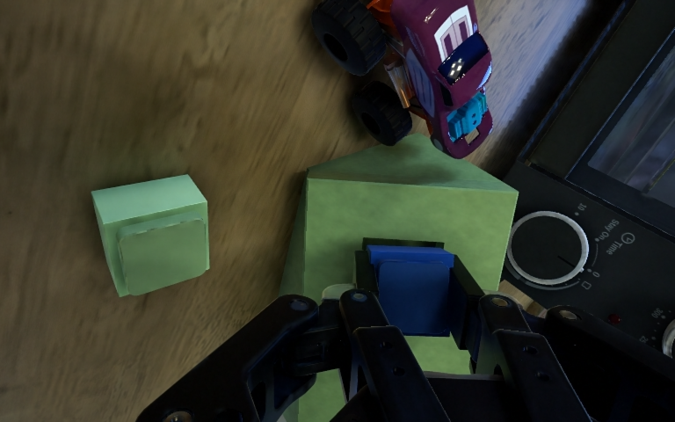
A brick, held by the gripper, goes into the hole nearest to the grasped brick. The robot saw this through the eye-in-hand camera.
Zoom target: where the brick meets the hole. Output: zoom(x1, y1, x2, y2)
zoom(310, 210, 490, 390)
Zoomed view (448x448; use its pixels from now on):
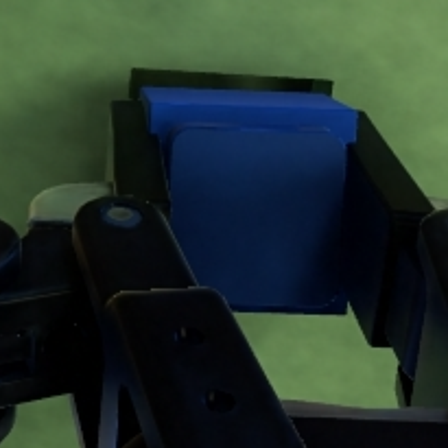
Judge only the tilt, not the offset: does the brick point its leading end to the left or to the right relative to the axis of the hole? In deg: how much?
Left, 6°
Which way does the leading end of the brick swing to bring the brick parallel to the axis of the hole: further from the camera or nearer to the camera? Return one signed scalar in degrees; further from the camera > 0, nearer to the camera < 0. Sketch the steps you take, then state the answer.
If it were straight, the brick would be seen about 30° from end-on
It's seen about 16° from end-on
Its rear end leans 30 - 16 = 14° nearer to the camera, so its leading end points further from the camera
Answer: -14
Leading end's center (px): (227, 182)
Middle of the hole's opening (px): (221, 165)
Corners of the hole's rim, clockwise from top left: (131, 67), (334, 80), (305, 257), (114, 246)
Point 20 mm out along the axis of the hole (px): (239, 224)
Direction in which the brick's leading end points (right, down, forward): [-0.01, -0.04, 1.00]
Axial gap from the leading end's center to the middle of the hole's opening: 6.3 mm
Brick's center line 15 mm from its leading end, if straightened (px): (241, 227)
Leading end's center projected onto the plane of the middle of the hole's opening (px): (222, 165)
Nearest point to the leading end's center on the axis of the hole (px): (226, 182)
